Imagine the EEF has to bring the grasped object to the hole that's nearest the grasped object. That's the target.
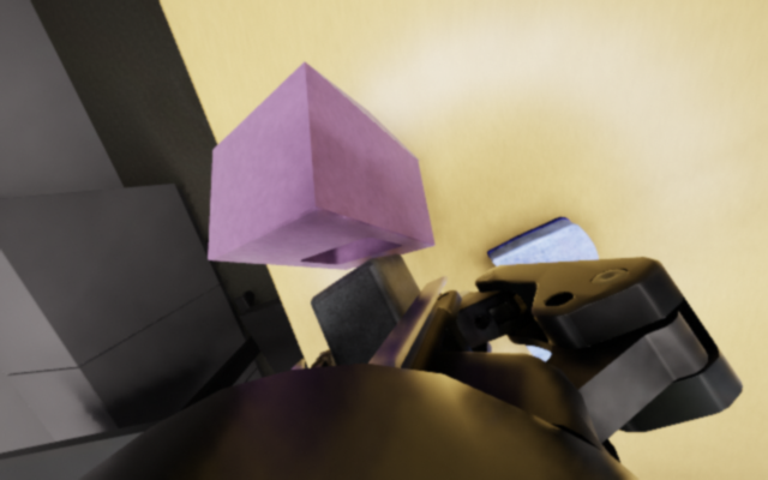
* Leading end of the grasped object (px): (354, 274)
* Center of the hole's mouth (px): (351, 253)
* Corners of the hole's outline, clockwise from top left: (297, 261), (368, 236), (404, 245), (338, 264)
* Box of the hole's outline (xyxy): [297, 236, 404, 264]
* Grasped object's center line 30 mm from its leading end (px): (378, 325)
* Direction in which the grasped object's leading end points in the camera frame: [-0.46, -0.86, 0.21]
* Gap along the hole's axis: 12.1 mm
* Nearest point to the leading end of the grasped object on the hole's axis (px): (353, 274)
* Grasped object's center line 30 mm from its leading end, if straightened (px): (360, 331)
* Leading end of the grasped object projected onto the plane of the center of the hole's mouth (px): (351, 253)

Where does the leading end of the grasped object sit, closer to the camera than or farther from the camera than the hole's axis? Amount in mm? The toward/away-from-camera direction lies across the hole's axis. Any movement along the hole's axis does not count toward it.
Unclear from this view: probably between 5.0 mm closer and 7.0 mm farther. I'd look again from closer, or from another side.

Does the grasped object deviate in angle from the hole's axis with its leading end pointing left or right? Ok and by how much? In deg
Left, 19 degrees

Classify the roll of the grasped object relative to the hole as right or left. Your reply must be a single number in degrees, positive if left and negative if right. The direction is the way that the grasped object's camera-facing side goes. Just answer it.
0
